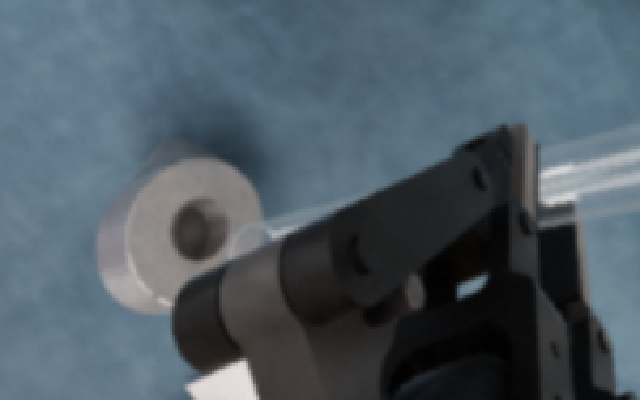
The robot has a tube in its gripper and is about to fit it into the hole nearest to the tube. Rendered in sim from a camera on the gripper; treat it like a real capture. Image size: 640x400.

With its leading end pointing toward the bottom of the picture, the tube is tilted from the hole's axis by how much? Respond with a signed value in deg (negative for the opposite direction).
-1

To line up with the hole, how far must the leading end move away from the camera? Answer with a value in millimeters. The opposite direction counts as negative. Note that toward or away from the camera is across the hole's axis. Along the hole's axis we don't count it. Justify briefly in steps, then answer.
Leading end at (253, 253), hole at (200, 228)
Gap along the axis ≈ 33.0 mm
Pushed straight in, it lands at (204, 266)
Its miss has a component of 2.2 px nearer to the camera
Scale that way ≈ 2.59 px/mm
Offset = 2.2 / 2.59 = 0.8 mm
Final answer: 0.8

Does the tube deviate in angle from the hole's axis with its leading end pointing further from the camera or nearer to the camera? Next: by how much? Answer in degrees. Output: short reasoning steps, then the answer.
Leading end at (253, 253)
50 mm back along its center line: (355, 230)
If it were straight, that would be at (344, 229)
The difference has a component of 11.0 px further from the camera
At about 2.56 px/mm, that's 11.0 / 2.56 = 4.3 mm
Its back end leans asin(4.3 / 50) = 5° that way, so its leading end points nearer to the camera
Final answer: nearer, 5°

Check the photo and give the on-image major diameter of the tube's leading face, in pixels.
62 px

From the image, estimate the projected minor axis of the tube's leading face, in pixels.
48 px

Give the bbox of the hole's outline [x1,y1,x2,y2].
[170, 197, 229, 261]

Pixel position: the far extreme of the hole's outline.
(228, 221)

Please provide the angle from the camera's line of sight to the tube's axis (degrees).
38°

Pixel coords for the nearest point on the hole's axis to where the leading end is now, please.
(249, 213)
